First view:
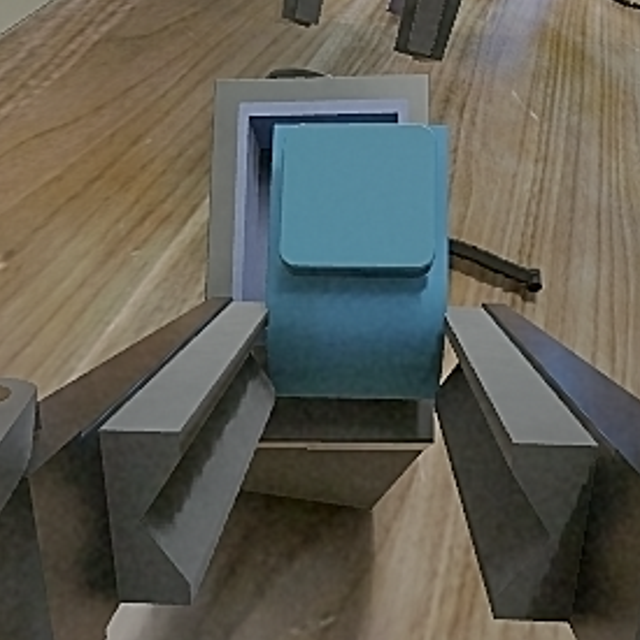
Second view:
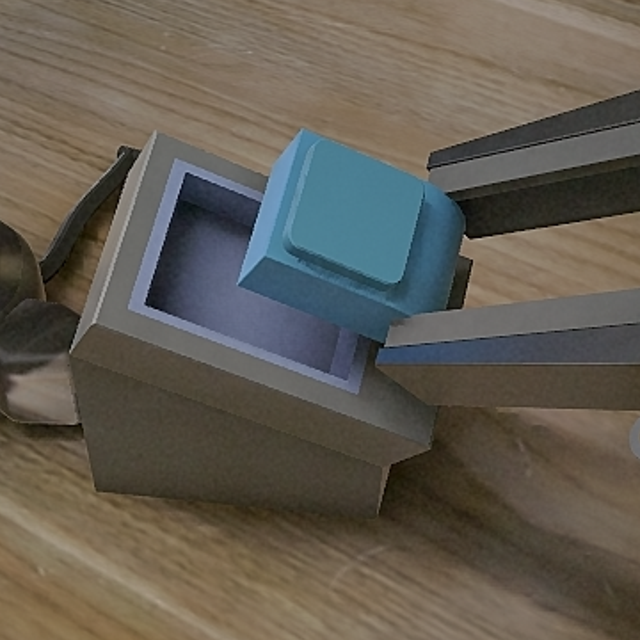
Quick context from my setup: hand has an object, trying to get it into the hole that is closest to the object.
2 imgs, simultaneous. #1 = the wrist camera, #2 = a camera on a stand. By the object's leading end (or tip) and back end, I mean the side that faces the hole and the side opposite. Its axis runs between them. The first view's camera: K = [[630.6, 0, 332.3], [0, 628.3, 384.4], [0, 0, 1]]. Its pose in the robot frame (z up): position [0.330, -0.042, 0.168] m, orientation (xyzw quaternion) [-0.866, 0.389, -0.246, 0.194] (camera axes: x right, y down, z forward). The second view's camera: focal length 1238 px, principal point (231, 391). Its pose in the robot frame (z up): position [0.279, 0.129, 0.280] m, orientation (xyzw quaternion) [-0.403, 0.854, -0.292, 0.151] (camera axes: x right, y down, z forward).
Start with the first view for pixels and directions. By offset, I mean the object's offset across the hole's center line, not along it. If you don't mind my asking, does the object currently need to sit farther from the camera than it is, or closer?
farther
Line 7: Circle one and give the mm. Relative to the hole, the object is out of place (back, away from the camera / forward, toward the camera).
Forward, toward the camera, 18 mm
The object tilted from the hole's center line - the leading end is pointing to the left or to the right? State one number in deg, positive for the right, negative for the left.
-1
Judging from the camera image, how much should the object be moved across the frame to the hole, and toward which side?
6 mm toward the left
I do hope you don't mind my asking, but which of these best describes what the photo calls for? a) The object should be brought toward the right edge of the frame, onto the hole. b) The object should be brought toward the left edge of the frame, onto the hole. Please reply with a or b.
b
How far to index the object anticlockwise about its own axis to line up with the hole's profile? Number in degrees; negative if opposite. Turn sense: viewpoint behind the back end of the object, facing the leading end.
1
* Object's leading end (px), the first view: (357, 283)
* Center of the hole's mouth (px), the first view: (321, 219)
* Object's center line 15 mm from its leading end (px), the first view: (357, 257)
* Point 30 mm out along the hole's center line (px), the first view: (306, 147)
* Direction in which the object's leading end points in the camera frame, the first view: [0.04, 0.17, 0.98]
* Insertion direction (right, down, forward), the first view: [0.06, 0.15, 0.99]
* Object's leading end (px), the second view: (350, 262)
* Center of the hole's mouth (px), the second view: (266, 276)
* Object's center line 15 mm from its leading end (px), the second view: (376, 239)
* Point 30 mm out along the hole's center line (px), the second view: (315, 232)
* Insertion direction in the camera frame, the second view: [-0.31, 0.22, 0.93]
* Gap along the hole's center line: 6 mm
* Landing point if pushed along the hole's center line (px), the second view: (340, 270)
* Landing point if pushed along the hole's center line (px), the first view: (358, 292)
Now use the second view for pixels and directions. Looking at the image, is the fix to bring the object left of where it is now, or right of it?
The fix is to bring it left.
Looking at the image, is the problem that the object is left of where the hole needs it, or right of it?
It's right of it.
